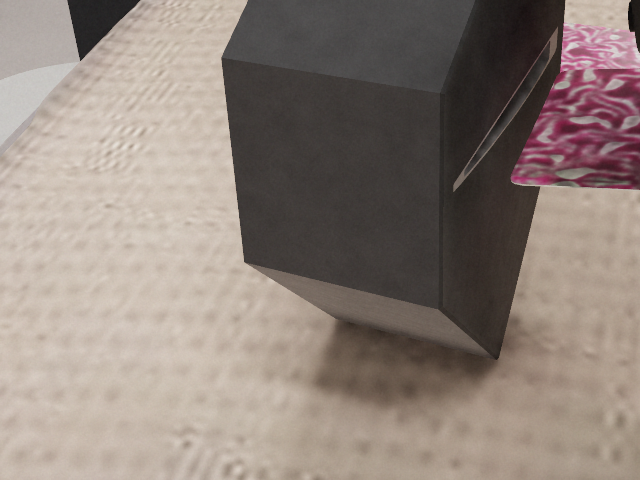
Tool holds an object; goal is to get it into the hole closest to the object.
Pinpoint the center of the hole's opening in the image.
x=510, y=111
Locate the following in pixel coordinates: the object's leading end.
x=535, y=123
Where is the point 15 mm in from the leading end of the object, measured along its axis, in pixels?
x=600, y=124
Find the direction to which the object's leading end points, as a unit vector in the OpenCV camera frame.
[-0.92, -0.07, 0.38]
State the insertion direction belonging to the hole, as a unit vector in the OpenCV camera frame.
[-0.90, -0.20, 0.39]
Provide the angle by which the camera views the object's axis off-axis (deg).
78
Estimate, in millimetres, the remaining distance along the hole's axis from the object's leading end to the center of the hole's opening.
6.0 mm
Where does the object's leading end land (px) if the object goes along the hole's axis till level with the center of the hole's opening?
x=510, y=119
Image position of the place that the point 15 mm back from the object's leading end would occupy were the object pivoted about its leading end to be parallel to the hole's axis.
x=599, y=133
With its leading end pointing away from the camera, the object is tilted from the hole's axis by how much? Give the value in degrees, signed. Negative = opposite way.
-1
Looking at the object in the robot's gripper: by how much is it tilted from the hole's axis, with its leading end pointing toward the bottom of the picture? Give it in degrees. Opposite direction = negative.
8
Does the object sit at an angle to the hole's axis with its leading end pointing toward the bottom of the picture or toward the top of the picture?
Down
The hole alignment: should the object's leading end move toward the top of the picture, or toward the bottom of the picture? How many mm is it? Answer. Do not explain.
1.8 mm up
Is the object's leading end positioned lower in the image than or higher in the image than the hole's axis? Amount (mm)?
1.8 mm lower
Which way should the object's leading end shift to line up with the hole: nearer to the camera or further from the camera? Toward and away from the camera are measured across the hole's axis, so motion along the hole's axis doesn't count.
Nearer
